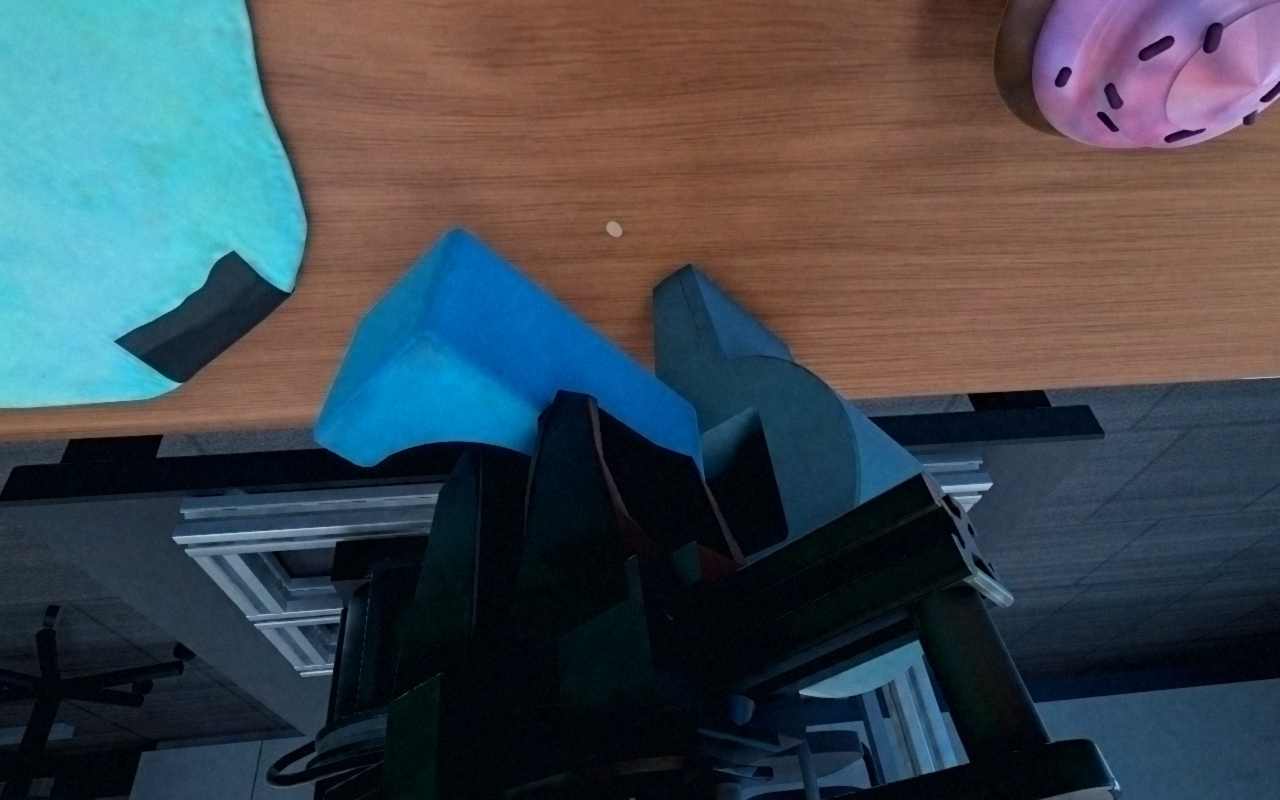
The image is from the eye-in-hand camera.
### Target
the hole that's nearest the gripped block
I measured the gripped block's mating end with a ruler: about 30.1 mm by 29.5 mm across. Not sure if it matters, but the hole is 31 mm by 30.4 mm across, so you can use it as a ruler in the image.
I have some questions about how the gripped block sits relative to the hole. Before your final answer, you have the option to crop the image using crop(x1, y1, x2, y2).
crop(220, 110, 910, 800)
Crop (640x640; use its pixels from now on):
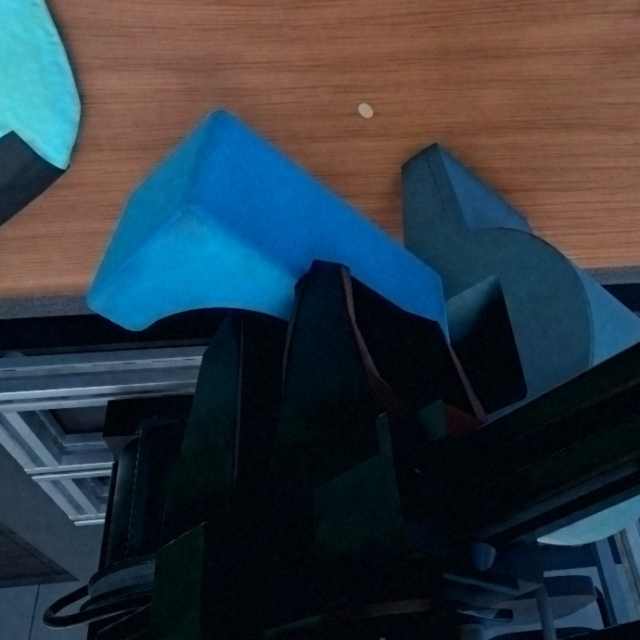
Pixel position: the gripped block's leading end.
[397, 361]
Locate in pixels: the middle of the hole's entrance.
[455, 359]
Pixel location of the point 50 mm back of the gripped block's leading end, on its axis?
[201, 223]
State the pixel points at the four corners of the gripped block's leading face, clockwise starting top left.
[349, 340], [444, 276], [460, 387], [347, 451]
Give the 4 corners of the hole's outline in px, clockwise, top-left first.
[396, 328], [497, 272], [529, 397], [412, 447]
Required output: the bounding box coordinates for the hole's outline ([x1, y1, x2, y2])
[396, 272, 529, 447]
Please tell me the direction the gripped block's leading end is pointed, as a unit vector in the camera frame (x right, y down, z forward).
[0.67, 0.54, 0.51]
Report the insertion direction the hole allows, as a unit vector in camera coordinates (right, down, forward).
[0.65, 0.39, 0.65]
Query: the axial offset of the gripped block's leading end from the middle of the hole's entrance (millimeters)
15.8 mm
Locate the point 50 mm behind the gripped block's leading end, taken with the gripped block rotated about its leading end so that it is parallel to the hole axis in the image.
[196, 265]
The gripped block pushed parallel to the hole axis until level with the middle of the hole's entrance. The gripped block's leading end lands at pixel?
[443, 383]
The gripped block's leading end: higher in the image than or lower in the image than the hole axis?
lower
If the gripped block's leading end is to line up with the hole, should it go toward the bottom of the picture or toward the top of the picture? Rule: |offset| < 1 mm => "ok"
up
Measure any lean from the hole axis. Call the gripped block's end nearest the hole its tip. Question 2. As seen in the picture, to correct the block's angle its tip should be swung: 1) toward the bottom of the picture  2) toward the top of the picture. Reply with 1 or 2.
2
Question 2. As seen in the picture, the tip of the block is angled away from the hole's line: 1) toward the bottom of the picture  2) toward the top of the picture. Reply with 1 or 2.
1
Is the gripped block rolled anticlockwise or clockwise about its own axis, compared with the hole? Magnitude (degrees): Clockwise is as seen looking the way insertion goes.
anticlockwise, 5°
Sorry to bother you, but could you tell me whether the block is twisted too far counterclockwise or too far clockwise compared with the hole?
Counterclockwise
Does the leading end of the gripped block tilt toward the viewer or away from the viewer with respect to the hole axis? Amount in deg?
toward, 9°
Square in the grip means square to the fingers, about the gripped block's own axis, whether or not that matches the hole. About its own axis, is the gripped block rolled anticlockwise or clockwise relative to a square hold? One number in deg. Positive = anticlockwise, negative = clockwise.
0
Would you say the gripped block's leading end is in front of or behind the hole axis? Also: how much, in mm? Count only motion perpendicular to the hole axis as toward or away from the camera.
behind, 0.1 mm
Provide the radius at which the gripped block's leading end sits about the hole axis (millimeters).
6.0 mm
